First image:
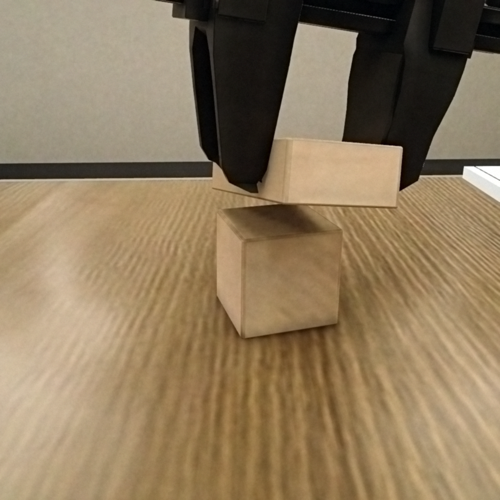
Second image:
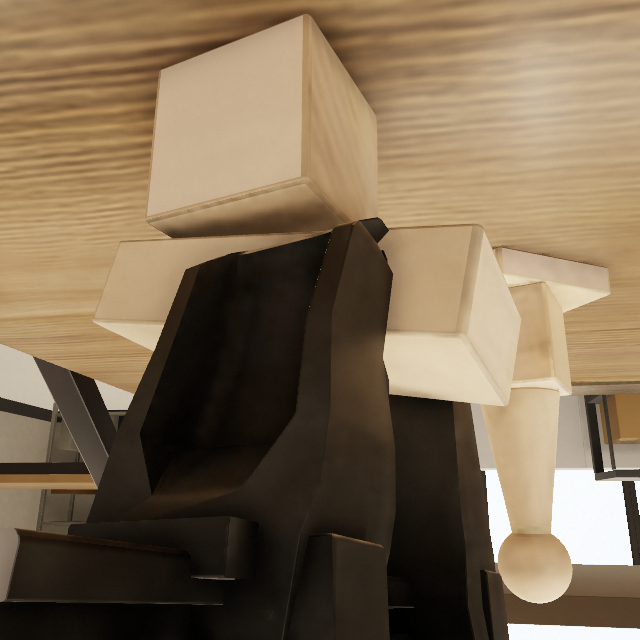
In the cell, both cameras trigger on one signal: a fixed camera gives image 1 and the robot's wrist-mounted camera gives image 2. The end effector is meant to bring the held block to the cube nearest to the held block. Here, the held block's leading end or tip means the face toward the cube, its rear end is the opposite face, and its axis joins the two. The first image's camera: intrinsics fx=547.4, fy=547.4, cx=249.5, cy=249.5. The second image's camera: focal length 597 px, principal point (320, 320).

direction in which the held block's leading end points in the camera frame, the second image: [0.22, -0.92, 0.32]
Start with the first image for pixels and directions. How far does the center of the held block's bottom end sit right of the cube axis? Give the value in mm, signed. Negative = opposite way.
4
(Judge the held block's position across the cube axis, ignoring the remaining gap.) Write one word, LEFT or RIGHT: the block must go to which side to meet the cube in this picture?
LEFT
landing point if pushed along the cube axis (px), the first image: (289, 227)
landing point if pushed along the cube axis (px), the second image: (314, 227)
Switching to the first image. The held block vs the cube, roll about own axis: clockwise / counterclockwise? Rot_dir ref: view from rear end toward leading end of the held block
counterclockwise
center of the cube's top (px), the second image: (267, 239)
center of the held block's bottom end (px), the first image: (290, 197)
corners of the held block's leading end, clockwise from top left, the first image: (210, 188), (294, 192), (399, 208), (284, 205)
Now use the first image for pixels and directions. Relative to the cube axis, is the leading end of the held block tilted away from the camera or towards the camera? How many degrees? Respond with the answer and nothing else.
towards, 12°
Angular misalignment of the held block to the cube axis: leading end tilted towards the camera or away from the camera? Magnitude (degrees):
towards, 12°
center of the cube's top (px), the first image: (276, 218)
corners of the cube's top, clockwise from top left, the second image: (138, 222), (307, 179), (382, 255), (240, 281)
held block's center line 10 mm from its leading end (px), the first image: (292, 160)
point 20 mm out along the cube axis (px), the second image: (263, 353)
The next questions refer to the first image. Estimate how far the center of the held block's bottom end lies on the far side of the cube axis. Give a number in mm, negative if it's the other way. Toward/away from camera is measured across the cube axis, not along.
-8
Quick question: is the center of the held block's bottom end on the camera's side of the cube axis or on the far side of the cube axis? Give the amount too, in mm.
camera's side, 8 mm
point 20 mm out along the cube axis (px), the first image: (276, 150)
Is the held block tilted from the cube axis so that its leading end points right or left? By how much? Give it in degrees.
left, 3°
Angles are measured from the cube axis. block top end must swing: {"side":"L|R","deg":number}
{"side":"L","deg":3}
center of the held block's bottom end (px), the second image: (313, 277)
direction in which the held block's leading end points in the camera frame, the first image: [-0.06, 0.99, 0.15]
